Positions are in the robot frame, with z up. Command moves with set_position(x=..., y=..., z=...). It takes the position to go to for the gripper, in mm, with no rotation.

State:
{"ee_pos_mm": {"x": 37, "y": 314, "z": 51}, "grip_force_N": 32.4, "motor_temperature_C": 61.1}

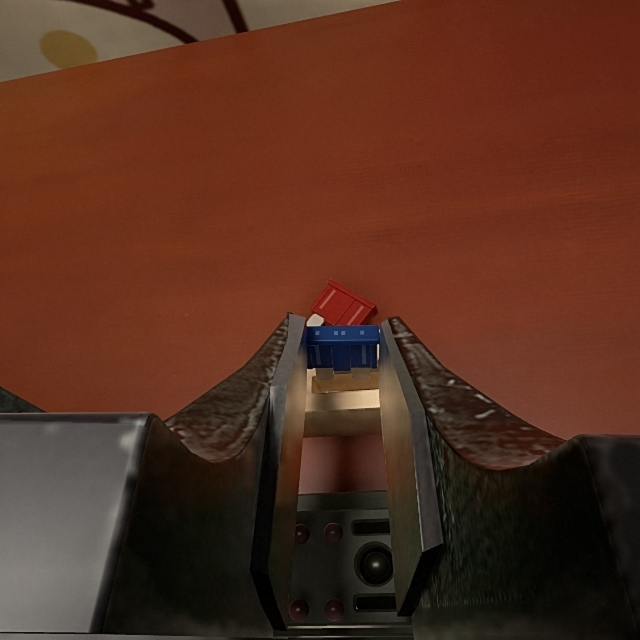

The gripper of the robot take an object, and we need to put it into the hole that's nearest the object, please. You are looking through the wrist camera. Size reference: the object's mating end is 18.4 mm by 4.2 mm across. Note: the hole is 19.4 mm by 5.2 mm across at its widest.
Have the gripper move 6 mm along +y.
set_position(x=37, y=320, z=51)
